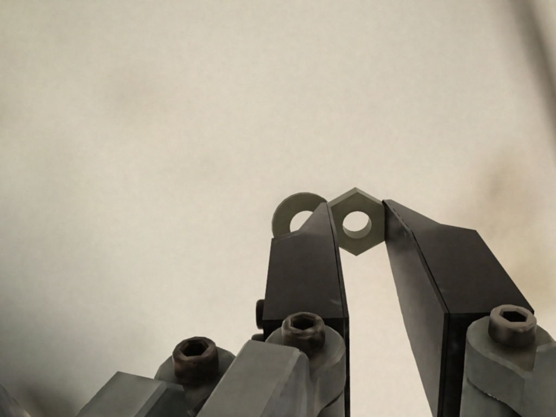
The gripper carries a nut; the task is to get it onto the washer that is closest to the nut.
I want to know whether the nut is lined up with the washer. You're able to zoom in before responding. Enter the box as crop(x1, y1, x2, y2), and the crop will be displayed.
crop(260, 80, 470, 290)
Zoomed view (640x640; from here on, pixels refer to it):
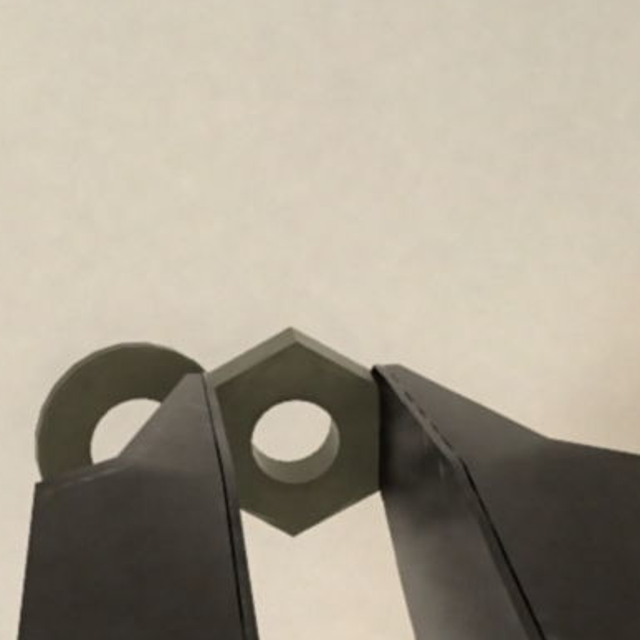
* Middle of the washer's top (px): x=139, y=446
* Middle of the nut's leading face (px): x=288, y=419
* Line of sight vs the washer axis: 19 deg
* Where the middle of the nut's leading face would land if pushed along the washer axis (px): x=262, y=400
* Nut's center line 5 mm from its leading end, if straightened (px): x=307, y=434
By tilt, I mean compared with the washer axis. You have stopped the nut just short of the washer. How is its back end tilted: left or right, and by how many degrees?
Left, 12°
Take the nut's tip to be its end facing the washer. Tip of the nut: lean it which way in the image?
Left
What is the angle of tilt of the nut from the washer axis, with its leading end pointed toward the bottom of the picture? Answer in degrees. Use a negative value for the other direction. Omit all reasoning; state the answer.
-4
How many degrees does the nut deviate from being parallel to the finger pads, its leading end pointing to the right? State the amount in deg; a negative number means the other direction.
0
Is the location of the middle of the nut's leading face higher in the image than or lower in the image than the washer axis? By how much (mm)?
Higher, 3.7 mm
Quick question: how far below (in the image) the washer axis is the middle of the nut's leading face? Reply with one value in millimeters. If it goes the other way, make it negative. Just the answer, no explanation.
-3.7
